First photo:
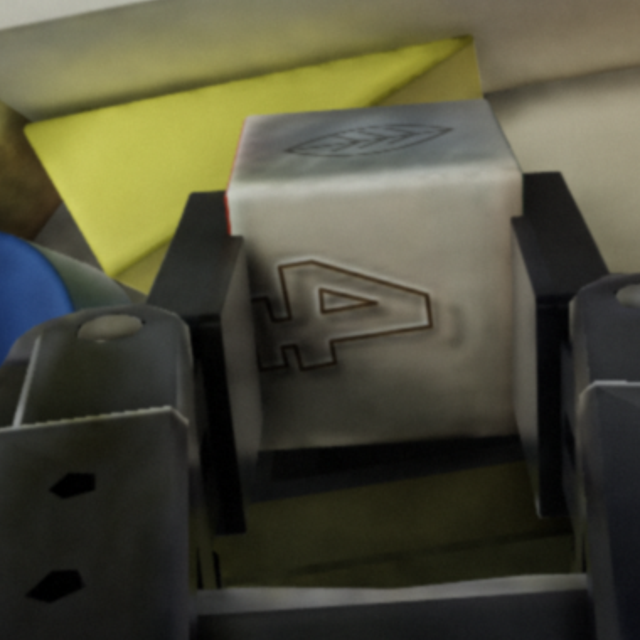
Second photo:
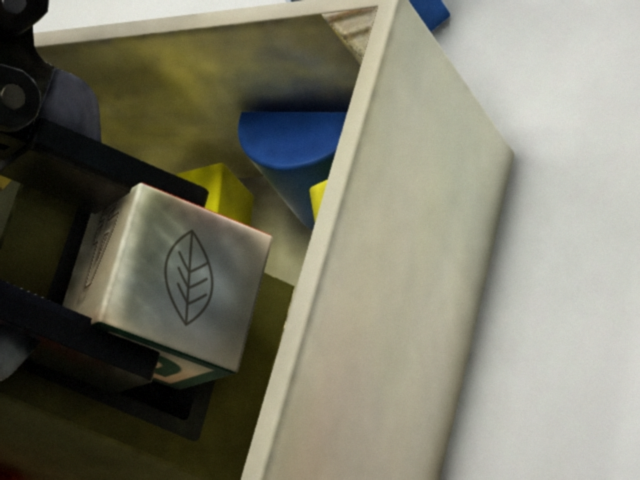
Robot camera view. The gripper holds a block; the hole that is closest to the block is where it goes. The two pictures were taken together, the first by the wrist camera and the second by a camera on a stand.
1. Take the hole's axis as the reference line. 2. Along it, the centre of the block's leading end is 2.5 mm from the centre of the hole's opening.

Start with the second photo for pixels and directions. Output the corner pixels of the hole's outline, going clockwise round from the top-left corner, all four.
(88, 224), (225, 286), (187, 421), (43, 361)

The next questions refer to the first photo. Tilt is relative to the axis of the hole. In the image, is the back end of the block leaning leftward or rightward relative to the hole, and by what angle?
Rightward, 9°

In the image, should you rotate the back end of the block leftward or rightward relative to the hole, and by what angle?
Leftward, 9°

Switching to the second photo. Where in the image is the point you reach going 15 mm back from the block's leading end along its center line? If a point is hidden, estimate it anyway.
(162, 289)

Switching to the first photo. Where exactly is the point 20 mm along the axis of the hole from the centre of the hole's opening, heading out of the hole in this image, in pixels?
(377, 234)

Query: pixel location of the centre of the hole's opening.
(412, 385)

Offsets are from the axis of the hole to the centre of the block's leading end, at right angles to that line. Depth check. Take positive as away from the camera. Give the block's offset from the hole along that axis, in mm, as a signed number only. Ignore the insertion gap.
-2

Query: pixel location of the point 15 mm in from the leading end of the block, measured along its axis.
(375, 264)

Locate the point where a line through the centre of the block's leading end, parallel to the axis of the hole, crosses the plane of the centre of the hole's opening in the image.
(387, 401)

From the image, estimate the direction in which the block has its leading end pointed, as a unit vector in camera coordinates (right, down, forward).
[0.07, 0.93, 0.37]

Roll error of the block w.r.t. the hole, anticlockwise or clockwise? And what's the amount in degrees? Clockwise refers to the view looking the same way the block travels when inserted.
4° anticlockwise

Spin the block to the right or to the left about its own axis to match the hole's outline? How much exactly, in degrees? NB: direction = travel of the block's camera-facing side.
4° left

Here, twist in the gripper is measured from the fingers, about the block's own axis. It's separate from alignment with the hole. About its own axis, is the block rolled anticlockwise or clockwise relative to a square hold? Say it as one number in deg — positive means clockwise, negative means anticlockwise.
-1

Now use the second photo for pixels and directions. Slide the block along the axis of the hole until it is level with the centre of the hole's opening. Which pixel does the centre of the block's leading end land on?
(130, 305)

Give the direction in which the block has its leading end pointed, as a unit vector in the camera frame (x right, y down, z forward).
[-0.46, 0.19, 0.87]

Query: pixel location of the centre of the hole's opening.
(137, 322)

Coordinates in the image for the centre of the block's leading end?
(134, 301)

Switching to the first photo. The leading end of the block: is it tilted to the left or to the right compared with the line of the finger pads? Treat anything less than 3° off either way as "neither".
neither

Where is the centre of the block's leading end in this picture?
(383, 383)
